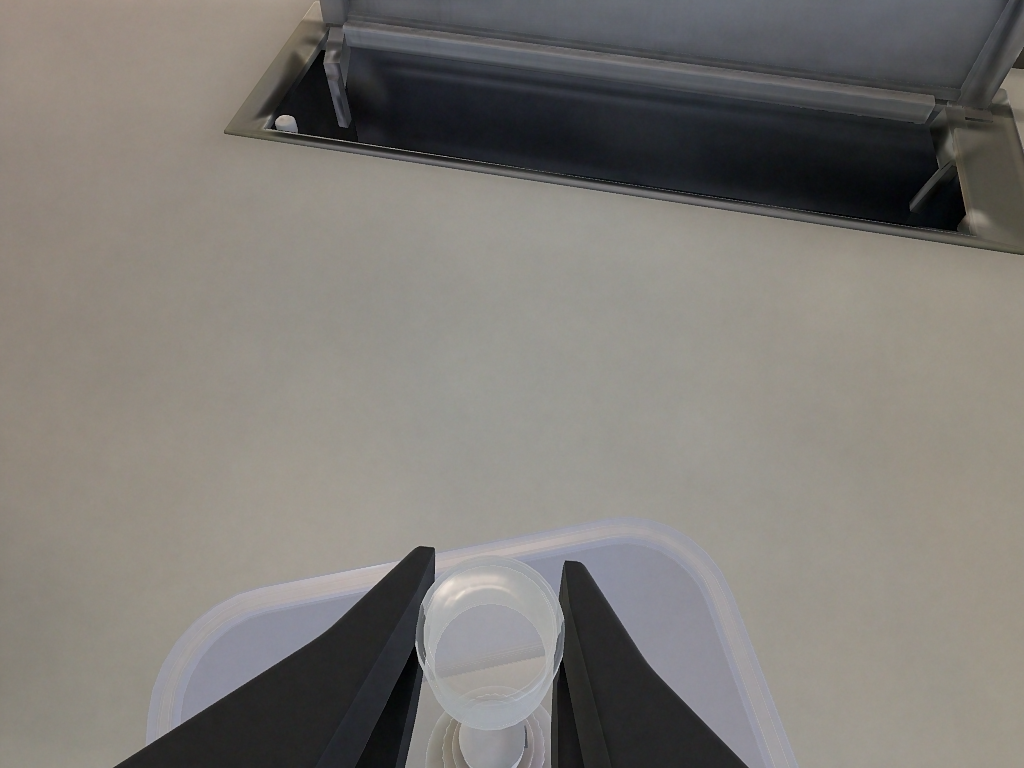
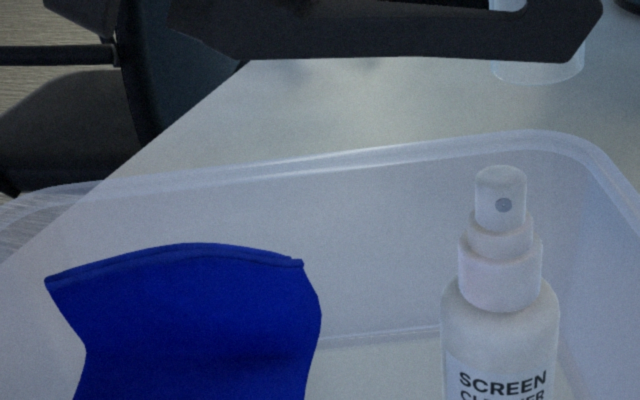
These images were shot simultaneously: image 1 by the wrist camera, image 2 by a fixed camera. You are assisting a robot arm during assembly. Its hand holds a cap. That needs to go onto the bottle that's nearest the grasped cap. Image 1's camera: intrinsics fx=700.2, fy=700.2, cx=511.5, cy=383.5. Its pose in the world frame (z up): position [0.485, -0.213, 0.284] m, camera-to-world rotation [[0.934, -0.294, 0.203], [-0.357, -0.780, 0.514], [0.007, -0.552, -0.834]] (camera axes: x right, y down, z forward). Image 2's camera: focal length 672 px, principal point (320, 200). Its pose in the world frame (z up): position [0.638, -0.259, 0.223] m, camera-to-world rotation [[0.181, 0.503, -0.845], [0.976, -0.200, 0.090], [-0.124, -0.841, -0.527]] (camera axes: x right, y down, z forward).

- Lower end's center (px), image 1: (490, 661)
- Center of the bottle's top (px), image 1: (492, 735)
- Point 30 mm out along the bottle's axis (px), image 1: (489, 711)
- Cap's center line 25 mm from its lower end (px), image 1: (490, 629)
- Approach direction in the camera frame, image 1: [-0.01, 0.55, 0.83]
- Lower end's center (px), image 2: (536, 67)
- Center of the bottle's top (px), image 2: (501, 175)
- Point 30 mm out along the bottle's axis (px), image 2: (503, 71)
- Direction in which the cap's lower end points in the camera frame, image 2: [0.17, 0.83, 0.53]
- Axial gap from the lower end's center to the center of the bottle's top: 30.6 mm
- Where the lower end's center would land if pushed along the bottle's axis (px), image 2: (531, 175)
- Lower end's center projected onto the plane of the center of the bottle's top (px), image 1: (493, 693)
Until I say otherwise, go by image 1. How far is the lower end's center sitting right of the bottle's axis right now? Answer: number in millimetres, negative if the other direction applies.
0.1
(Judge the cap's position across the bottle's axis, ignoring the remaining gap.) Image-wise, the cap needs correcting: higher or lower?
Lower
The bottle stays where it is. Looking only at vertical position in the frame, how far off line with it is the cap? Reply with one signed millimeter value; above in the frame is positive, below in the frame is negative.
+7.9 mm
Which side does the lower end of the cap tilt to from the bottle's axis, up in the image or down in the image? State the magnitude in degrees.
Up, 2°
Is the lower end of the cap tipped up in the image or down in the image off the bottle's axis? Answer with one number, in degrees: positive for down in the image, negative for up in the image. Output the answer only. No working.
-2
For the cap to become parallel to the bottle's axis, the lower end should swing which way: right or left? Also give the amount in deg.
Right, 1°
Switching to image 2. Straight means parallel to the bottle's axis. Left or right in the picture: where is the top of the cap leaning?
Left
